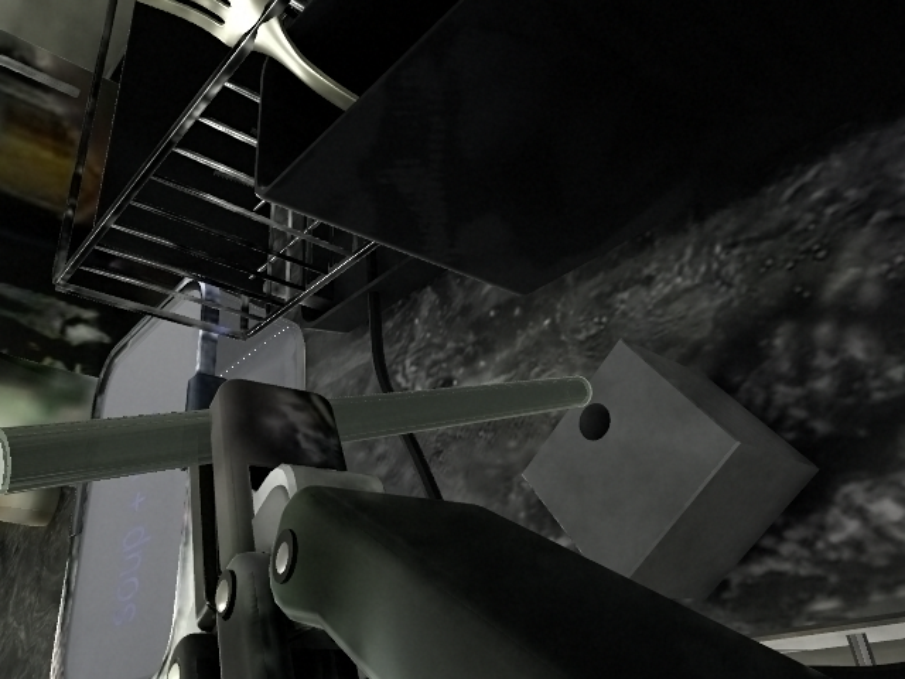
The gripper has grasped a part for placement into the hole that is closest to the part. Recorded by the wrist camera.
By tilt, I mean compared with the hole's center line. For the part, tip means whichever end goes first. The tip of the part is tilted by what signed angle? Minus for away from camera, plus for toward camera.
-10.7°
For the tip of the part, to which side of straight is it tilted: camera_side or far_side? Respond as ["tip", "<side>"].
["tip", "far_side"]
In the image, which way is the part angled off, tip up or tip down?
Tip up
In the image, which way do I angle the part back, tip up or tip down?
Tip down
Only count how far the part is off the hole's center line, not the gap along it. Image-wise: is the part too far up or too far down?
Too far up
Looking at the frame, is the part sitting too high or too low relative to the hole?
Too high
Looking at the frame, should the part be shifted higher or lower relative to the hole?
Lower
